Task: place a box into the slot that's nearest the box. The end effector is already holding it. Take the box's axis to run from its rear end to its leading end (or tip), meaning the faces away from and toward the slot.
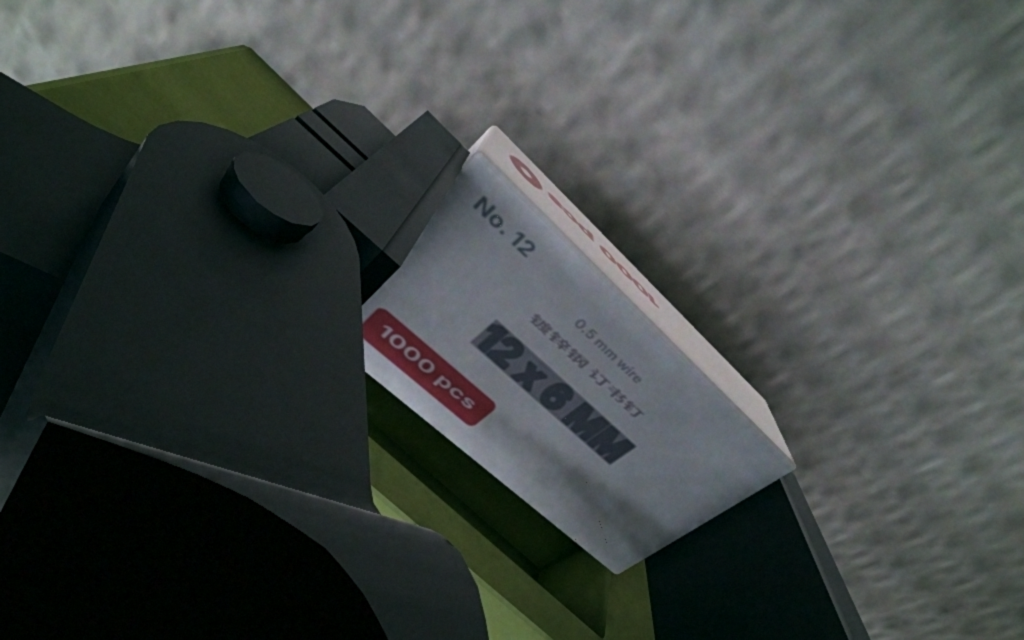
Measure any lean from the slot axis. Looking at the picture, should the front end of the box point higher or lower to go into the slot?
higher
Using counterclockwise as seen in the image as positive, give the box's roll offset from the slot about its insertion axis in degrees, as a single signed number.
4
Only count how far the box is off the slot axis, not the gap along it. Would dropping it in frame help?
Yes
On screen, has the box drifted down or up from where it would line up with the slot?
Up
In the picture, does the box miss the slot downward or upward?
It misses upward in the picture.
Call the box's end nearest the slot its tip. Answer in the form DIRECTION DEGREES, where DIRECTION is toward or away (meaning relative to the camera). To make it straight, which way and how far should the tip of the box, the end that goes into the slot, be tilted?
away 6
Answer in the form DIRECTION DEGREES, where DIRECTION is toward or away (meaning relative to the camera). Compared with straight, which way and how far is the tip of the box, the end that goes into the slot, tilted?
toward 6
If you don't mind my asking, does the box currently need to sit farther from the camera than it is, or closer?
closer
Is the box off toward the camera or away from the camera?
away from the camera
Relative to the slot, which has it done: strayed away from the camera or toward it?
away
